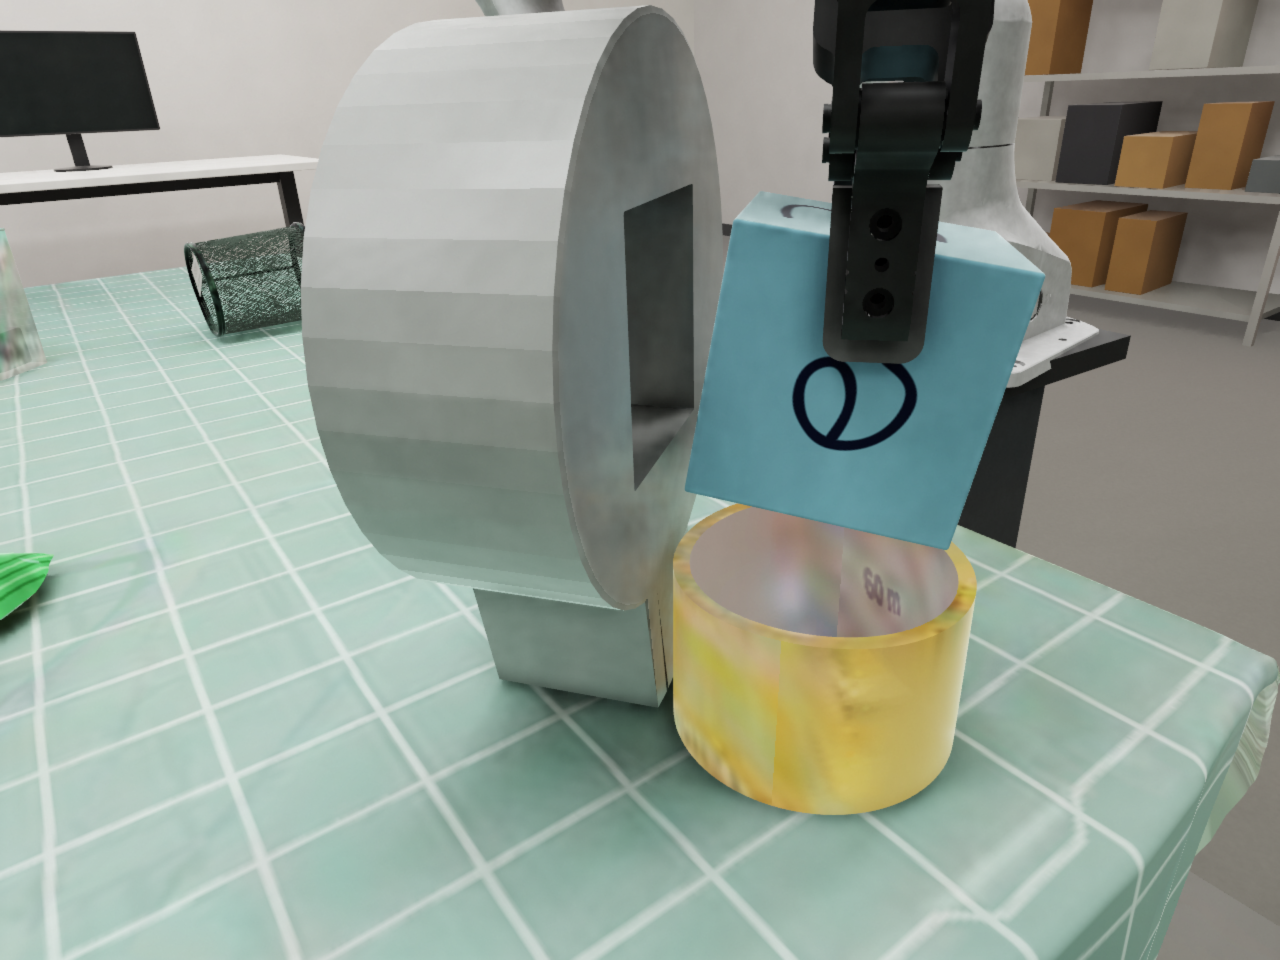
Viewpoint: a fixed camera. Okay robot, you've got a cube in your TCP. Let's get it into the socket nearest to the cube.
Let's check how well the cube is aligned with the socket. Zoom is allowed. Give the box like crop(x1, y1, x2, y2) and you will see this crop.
crop(530, 30, 1060, 560)
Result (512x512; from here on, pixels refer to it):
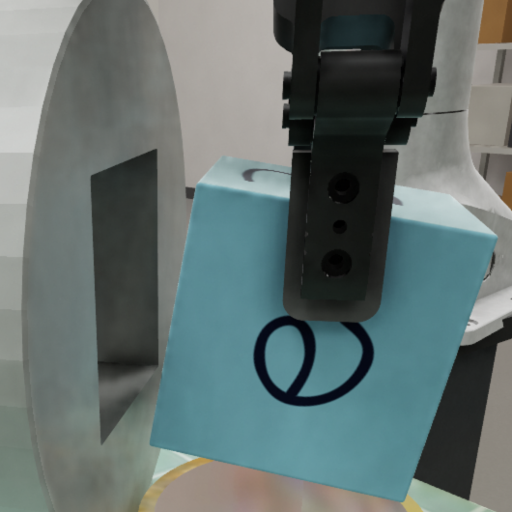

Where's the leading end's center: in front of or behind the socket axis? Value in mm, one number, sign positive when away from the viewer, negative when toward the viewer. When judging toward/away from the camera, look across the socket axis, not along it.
0.6

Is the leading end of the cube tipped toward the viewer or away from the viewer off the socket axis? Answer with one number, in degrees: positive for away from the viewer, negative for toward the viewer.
-7

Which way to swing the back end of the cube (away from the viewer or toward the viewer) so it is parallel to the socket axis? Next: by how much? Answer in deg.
7° toward

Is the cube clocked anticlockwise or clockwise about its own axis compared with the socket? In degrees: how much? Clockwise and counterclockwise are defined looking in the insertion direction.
1° clockwise

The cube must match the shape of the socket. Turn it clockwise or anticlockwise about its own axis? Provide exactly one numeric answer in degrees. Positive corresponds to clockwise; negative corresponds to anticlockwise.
-1

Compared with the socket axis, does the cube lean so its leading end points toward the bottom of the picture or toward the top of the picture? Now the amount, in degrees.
8° up

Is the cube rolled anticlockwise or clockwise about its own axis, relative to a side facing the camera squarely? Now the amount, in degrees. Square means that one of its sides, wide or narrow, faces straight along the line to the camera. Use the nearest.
15° anticlockwise

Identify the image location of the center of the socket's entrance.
(130, 288)

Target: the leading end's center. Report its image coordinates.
(186, 292)

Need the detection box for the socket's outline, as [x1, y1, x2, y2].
[90, 148, 158, 446]

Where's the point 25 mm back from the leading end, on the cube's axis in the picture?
(272, 309)

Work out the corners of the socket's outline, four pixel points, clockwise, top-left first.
(90, 175), (157, 148), (158, 366), (100, 446)

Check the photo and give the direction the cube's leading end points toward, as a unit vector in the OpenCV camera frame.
[-0.97, -0.22, 0.14]

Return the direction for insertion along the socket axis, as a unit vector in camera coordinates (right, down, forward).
[-0.95, -0.10, 0.28]

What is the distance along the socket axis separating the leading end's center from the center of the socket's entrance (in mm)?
16.7

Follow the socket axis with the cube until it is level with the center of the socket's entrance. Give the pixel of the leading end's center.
(131, 289)
